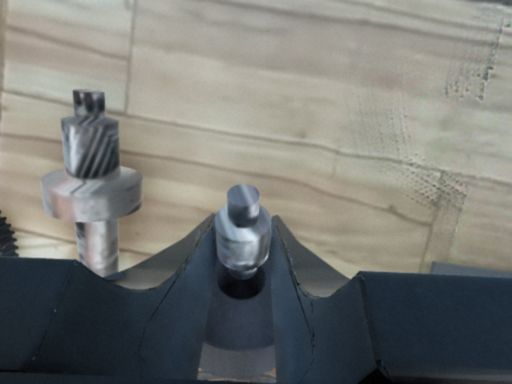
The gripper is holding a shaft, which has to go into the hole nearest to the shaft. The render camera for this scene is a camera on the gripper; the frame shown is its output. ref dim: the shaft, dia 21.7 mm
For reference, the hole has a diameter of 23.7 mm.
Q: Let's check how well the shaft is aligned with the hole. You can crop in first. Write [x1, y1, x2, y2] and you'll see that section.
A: [160, 164, 380, 384]
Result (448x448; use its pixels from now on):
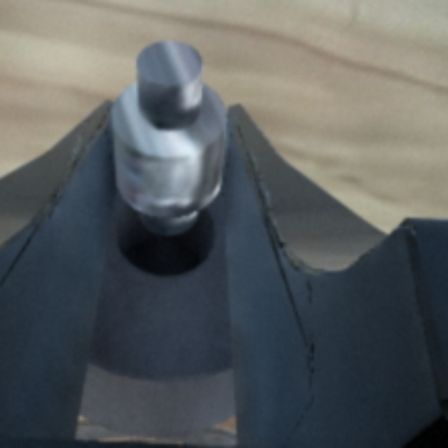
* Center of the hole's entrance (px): (165, 230)
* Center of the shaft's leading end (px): (168, 210)
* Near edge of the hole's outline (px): (160, 275)
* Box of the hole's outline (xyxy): [115, 189, 215, 275]
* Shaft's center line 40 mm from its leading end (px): (169, 75)
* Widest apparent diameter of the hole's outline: 100 px
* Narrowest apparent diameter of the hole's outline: 86 px
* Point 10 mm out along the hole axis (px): (167, 205)
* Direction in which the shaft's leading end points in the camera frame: [-0.03, 0.76, 0.65]
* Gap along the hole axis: 15 mm
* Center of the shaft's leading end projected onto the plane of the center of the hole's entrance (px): (164, 248)
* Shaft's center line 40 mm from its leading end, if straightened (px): (182, 82)
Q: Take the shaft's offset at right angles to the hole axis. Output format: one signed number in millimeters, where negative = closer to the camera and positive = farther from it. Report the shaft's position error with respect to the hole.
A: -5
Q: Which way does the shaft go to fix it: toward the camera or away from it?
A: Away from the camera, 5 mm.
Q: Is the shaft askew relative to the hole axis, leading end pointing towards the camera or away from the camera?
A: Towards
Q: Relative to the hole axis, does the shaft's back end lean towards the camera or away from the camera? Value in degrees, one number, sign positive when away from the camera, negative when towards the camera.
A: 2.4
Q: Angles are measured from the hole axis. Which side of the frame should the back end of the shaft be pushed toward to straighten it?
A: Right
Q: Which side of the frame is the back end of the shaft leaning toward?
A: Left
